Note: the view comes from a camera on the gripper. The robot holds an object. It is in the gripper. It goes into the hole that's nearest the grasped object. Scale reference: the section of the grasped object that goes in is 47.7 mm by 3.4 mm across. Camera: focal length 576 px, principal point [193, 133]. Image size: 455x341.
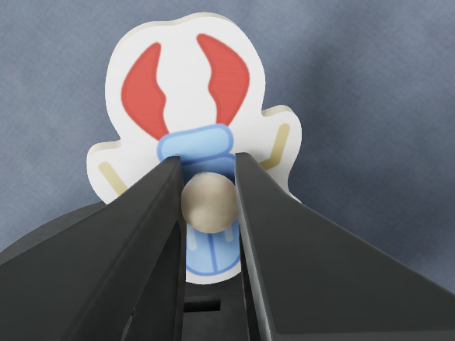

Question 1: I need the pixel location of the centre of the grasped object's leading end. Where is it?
[216, 279]
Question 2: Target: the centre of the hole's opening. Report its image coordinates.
[124, 308]
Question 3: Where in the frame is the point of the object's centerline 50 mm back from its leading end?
[186, 95]
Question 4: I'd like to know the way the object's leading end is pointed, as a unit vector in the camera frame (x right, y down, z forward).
[0.14, 0.87, 0.46]
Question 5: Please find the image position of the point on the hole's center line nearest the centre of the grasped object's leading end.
[118, 288]
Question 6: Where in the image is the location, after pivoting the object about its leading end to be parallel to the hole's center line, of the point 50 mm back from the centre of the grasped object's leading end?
[186, 99]
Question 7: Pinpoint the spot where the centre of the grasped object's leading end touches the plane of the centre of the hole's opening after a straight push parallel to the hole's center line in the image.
[219, 299]
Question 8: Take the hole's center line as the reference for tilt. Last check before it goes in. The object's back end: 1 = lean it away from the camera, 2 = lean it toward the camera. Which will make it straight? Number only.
2
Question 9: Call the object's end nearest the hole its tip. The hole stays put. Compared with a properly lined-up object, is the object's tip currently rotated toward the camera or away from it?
The tip is rotated 2° toward the camera.
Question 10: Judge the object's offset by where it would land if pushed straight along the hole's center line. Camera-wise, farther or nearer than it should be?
Nearer
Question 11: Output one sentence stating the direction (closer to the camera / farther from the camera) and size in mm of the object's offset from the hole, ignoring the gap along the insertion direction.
The object is 5 mm closer to the camera.
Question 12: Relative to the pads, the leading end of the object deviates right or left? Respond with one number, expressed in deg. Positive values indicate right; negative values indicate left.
+3
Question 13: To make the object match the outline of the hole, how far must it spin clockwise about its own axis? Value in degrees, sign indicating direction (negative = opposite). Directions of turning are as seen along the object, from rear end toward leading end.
+14
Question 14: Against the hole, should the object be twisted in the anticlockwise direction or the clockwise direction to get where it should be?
clockwise
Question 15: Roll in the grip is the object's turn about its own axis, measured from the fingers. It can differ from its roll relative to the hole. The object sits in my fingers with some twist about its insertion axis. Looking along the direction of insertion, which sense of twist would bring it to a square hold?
Clockwise
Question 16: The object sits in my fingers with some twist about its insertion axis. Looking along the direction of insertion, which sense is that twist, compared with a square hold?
Counterclockwise
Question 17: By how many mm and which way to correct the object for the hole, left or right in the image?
24 mm left
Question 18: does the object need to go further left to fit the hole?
yes
